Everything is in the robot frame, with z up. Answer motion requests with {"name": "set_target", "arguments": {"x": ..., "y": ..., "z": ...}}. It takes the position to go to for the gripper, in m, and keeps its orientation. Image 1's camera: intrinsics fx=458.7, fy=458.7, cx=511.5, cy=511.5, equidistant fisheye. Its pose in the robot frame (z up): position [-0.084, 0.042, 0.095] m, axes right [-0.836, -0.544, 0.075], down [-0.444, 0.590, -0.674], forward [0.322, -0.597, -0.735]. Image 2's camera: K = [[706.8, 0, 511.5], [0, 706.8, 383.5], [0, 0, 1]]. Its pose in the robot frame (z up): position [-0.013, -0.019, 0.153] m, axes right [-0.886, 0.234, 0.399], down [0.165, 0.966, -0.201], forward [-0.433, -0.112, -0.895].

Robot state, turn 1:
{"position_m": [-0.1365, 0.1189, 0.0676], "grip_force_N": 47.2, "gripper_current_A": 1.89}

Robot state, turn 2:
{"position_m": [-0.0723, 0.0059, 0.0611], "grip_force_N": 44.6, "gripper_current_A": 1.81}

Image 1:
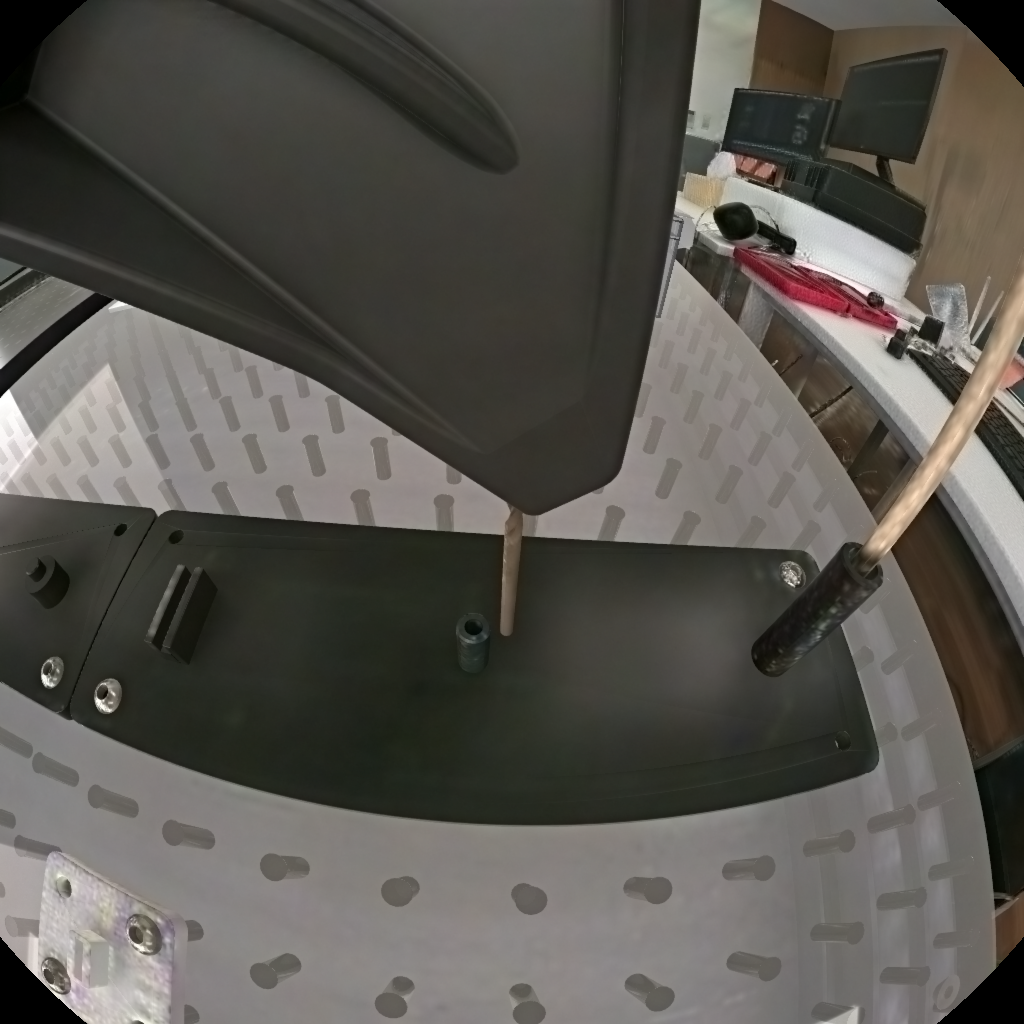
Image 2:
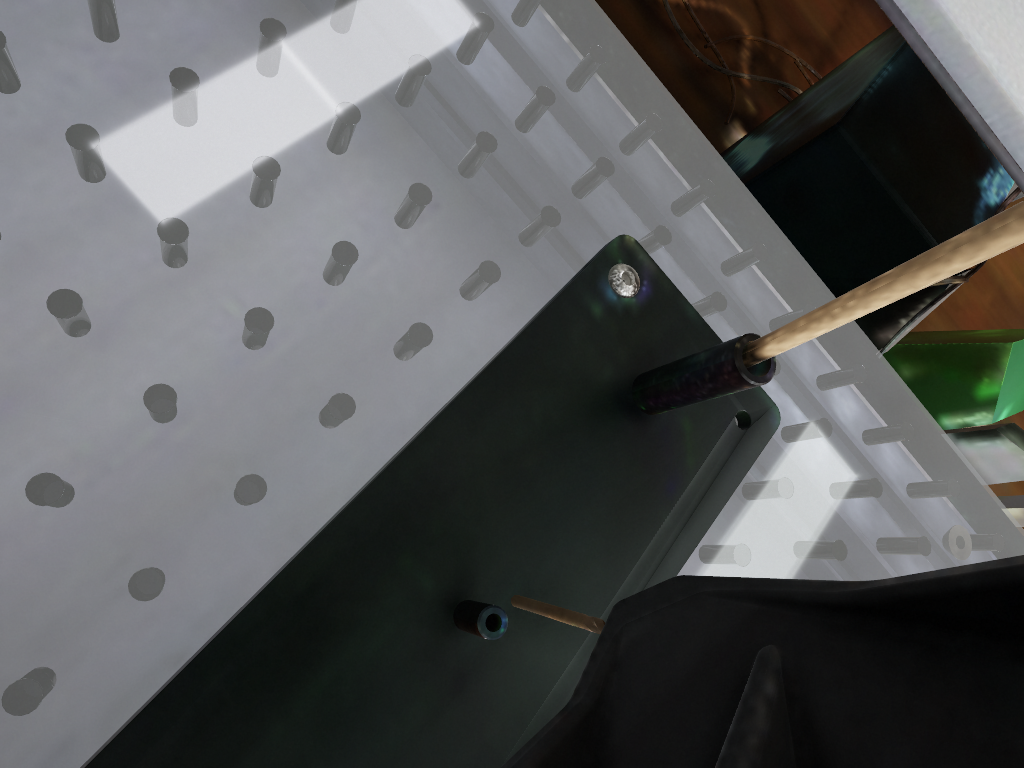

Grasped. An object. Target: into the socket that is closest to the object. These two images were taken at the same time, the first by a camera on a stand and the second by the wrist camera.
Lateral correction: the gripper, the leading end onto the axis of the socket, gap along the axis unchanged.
{"name": "set_target", "arguments": {"x": -0.0669, "y": 0.0086, "z": 0.0611}}

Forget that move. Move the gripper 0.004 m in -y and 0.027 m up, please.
{"name": "set_target", "arguments": {"x": -0.0723, "y": 0.0019, "z": 0.0881}}

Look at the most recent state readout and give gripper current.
1.81 A

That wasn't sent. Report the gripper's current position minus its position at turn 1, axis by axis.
[0.0642, -0.1130, -0.0065]
